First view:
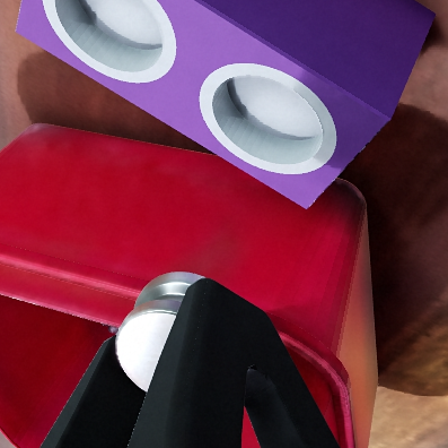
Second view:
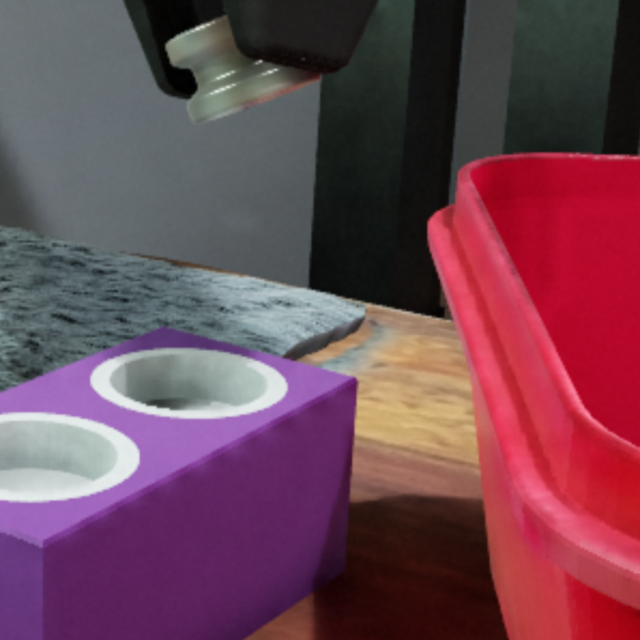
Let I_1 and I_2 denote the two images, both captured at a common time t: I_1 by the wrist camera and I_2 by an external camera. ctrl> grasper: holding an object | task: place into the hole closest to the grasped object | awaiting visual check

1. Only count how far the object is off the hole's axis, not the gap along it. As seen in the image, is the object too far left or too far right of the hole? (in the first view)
Too far right
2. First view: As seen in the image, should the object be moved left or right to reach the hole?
Left
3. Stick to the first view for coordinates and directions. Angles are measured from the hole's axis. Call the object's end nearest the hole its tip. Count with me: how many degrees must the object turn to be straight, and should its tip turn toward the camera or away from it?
25.5 degrees, toward the camera.
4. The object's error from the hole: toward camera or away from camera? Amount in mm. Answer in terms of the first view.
Away from camera, 6 mm.
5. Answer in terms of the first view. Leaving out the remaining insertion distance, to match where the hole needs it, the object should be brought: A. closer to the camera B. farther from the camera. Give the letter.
A
